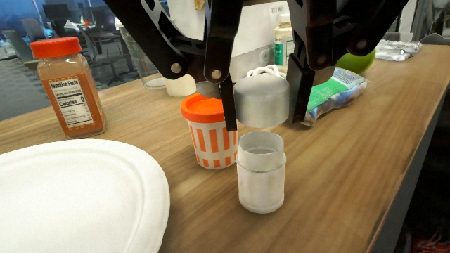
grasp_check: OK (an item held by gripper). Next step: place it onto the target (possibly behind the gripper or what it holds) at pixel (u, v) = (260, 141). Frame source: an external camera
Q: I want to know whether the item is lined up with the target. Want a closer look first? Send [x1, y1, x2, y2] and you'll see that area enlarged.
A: [200, 60, 320, 180]
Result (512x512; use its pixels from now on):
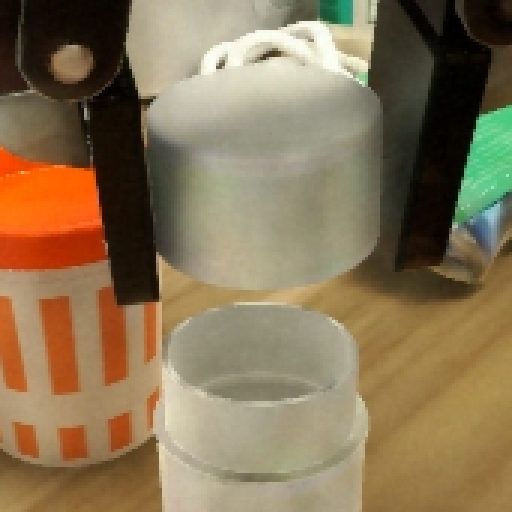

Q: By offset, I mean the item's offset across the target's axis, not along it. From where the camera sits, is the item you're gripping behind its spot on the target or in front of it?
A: Behind

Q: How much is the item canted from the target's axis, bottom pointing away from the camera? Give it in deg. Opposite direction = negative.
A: 4

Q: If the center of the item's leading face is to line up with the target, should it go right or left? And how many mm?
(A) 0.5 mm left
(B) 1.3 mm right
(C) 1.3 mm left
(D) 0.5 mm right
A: C

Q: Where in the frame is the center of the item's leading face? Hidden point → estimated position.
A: (264, 230)

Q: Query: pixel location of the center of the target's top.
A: (258, 348)

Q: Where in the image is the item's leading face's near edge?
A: (266, 291)

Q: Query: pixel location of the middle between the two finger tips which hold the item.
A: (262, 251)

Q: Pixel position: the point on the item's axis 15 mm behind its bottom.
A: (261, 136)

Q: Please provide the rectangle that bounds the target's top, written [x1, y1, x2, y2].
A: [161, 301, 359, 404]

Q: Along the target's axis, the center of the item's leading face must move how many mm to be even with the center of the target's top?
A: 18.1 mm

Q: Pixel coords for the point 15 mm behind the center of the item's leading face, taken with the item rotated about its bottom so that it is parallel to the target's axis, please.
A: (262, 133)

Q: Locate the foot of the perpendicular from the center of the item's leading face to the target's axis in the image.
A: (255, 240)

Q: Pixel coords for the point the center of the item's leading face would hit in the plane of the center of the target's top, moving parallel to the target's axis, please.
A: (266, 337)
